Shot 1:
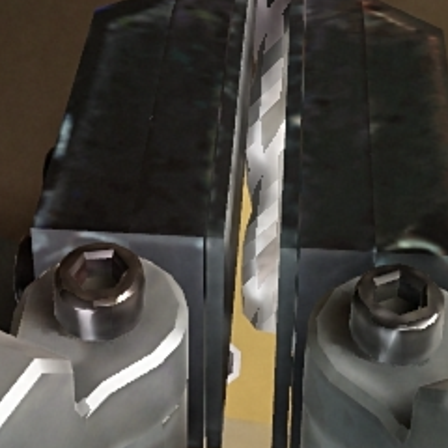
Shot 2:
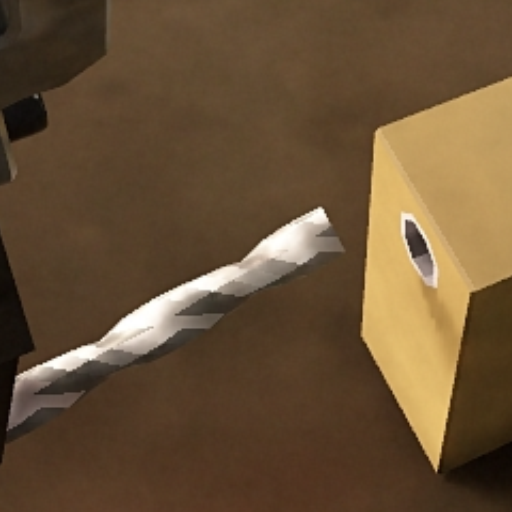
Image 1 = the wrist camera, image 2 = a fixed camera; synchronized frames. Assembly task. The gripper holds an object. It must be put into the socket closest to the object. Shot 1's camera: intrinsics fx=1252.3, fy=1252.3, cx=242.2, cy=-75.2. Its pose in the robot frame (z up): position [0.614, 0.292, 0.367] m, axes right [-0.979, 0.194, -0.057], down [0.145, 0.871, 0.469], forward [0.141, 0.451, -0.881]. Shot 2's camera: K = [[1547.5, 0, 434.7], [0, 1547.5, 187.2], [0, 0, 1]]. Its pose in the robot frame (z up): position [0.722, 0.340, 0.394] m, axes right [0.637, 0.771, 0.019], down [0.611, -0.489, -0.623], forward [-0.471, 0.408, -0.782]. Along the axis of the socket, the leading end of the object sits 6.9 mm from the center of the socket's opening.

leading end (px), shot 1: (264, 319)
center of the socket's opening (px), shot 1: (204, 362)
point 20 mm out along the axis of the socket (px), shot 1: (204, 233)
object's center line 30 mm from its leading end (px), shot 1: (272, 78)
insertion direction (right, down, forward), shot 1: [-0.01, 0.88, 0.47]
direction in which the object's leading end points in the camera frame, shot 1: [-0.02, 0.97, 0.26]
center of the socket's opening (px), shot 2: (418, 249)
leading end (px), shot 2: (333, 229)
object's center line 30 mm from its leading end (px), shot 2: (86, 368)
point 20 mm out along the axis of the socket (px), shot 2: (247, 320)
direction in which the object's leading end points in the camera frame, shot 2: [0.87, -0.49, 0.12]
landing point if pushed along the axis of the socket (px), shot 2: (389, 207)
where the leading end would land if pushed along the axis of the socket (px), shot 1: (263, 362)
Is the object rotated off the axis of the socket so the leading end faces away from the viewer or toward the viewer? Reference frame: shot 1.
toward
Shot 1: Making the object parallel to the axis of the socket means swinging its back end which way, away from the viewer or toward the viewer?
toward
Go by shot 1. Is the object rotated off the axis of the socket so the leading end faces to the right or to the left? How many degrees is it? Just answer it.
left, 1 deg
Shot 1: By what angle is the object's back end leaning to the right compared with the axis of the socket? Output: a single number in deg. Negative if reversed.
1
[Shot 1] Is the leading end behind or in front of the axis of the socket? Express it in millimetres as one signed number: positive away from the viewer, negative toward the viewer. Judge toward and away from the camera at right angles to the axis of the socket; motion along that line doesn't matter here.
0.0
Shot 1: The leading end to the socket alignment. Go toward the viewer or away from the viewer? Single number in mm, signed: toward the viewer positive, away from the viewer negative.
0.0
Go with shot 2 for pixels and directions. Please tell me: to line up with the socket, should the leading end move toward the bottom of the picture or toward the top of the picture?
down
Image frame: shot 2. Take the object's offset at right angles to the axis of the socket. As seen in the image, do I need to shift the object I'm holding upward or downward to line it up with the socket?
downward
